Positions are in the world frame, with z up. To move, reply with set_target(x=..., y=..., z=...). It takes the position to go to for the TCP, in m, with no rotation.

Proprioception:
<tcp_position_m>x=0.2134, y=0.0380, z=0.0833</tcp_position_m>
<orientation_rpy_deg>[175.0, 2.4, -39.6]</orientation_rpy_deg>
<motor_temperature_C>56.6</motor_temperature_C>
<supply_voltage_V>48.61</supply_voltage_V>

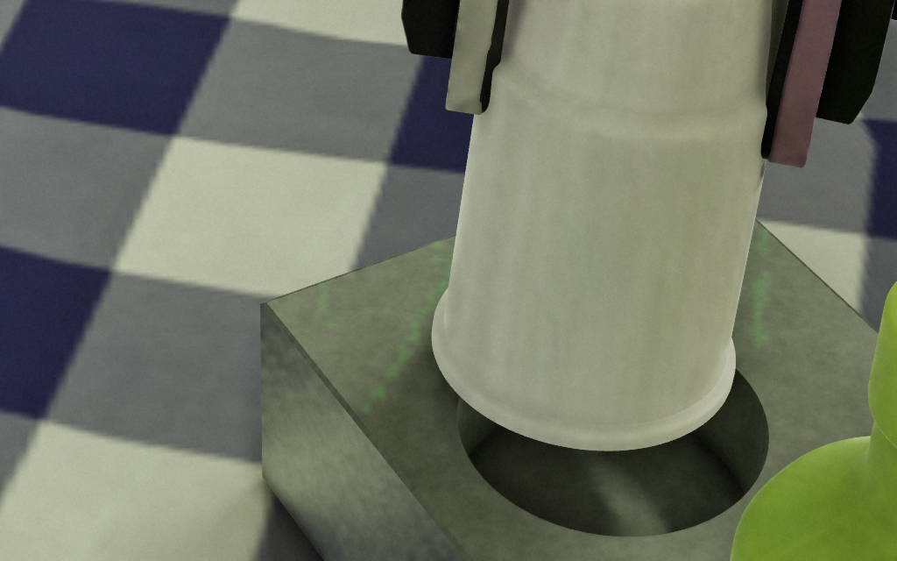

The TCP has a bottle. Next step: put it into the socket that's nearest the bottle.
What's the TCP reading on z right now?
0.0833

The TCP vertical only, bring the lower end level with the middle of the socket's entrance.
set_target(x=0.2134, y=0.0380, z=0.0773)

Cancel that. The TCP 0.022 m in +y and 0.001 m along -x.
set_target(x=0.2124, y=0.0600, z=0.0833)
